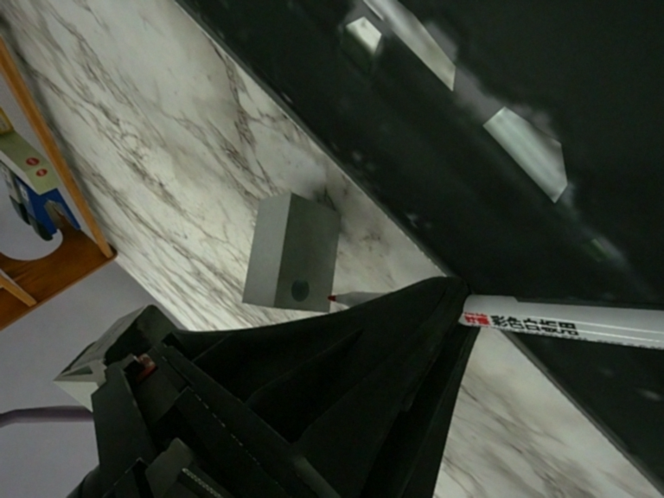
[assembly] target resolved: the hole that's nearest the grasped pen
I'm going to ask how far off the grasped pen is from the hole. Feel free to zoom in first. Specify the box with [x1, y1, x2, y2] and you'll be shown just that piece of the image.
[220, 230, 350, 360]
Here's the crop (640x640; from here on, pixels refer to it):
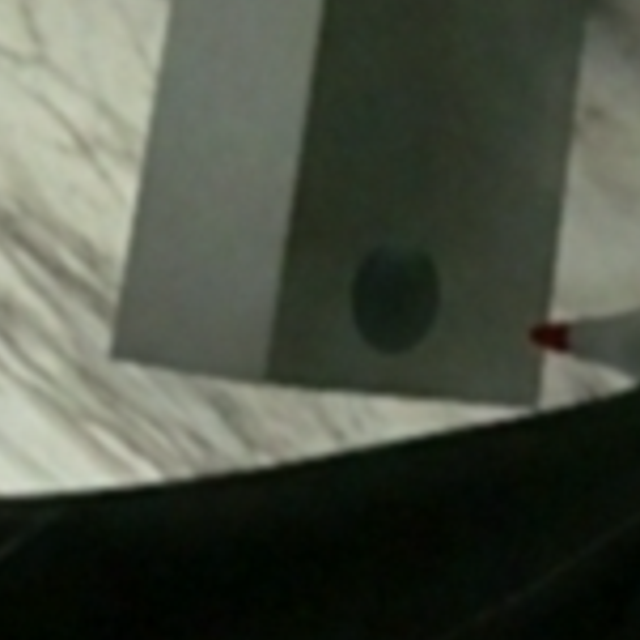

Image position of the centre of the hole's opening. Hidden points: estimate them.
(396, 297)

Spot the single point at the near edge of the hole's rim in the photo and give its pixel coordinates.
(351, 292)

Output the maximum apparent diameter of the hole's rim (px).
117

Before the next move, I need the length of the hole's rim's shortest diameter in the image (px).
87

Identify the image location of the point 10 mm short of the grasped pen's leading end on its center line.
(603, 341)

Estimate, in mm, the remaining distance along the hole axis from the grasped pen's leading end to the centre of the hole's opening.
15.0 mm

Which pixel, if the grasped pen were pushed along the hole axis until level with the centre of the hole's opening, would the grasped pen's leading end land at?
(435, 324)

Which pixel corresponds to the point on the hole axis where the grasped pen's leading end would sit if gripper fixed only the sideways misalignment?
(492, 306)

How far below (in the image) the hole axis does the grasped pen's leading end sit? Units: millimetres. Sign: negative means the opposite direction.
2.5

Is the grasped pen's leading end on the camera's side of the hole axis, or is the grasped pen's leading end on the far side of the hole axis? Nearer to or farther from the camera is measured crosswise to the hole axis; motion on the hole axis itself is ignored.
Far side

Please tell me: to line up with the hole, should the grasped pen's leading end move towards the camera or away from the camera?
Towards
